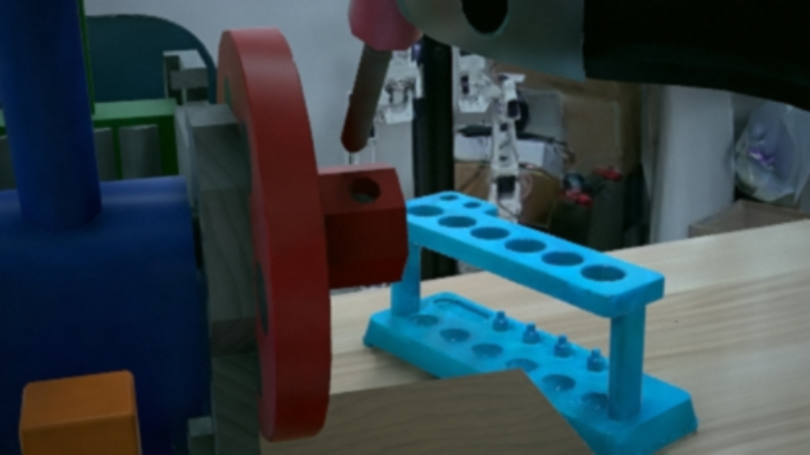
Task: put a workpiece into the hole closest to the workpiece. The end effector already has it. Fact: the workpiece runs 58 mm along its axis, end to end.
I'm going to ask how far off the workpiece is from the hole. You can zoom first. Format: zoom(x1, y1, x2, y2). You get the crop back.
zoom(230, 0, 490, 260)
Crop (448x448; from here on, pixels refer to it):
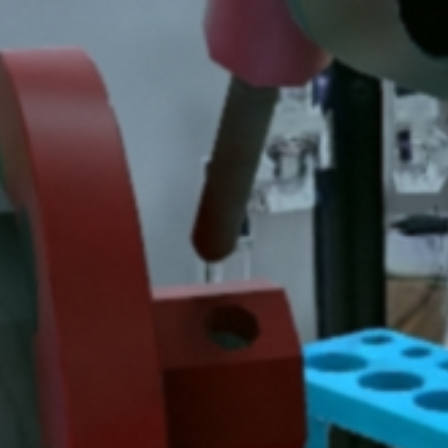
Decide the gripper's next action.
Swing the workpiece's tail end 4° left and 3° towards the camera, pivoting on its leading end. Move the workpiece 3.6 mm right and 8.5 mm towards the camera. Then push it straight in.
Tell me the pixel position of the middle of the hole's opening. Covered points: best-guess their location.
(231, 327)
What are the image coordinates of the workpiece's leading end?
(210, 253)
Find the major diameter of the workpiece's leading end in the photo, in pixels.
41
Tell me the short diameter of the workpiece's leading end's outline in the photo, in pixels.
30
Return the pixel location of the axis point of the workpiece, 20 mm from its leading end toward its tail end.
(245, 122)
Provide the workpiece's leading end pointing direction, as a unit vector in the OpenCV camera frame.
[-0.21, 0.60, 0.77]
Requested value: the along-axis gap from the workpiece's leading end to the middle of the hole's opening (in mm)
1.3
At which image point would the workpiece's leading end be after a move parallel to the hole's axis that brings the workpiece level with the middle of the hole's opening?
(209, 260)
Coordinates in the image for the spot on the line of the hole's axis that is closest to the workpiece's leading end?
(233, 320)
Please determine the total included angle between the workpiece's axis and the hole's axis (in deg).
5
